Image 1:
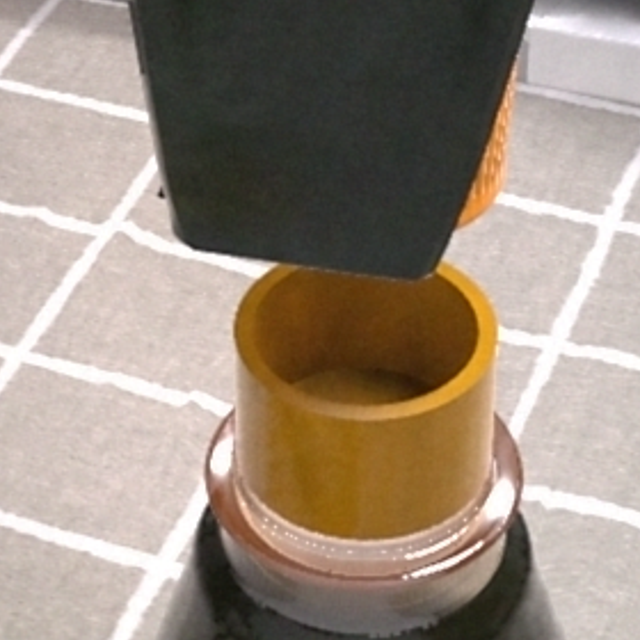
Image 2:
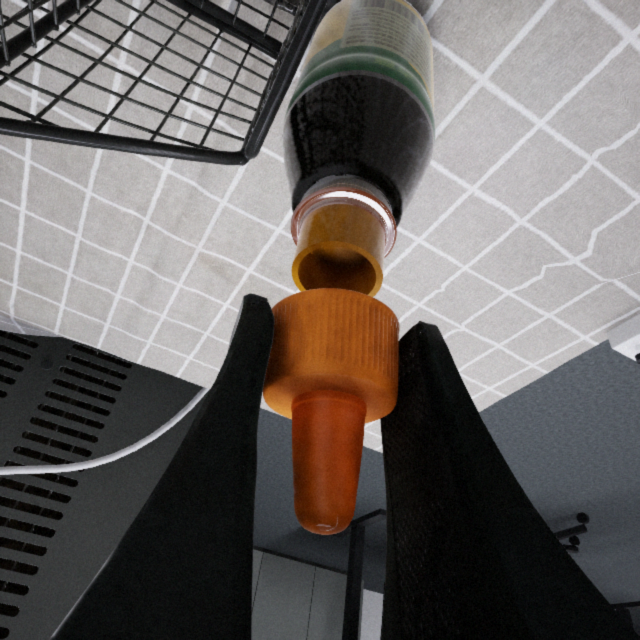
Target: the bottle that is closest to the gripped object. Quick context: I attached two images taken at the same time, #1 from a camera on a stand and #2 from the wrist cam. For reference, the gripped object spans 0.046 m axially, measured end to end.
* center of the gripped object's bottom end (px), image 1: [328, 151]
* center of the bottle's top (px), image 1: [365, 327]
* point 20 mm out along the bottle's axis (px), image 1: [368, 160]
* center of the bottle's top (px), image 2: [336, 276]
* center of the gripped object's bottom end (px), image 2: [332, 326]
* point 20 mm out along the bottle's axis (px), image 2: [327, 333]
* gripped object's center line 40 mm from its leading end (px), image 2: [323, 500]
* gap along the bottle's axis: 20.5 mm
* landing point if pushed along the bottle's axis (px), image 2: [341, 267]
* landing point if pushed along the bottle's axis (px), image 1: [327, 323]
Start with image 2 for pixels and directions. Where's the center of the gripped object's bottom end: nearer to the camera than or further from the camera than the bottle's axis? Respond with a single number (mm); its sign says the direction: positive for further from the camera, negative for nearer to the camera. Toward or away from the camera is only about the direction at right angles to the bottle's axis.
-3.5
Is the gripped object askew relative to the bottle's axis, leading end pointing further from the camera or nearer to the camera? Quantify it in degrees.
nearer, 7°
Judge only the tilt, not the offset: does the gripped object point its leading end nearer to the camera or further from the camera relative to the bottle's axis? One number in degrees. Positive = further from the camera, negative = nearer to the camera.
-7
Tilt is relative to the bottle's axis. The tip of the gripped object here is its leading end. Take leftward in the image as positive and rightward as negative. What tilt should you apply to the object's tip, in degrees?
-4°
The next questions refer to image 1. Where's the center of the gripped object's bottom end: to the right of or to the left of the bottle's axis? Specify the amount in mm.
left, 3.6 mm
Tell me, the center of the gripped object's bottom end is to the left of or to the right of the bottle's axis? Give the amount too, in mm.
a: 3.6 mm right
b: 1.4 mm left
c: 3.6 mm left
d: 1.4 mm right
c
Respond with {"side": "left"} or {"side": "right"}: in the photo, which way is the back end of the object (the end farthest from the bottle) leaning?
{"side": "right"}
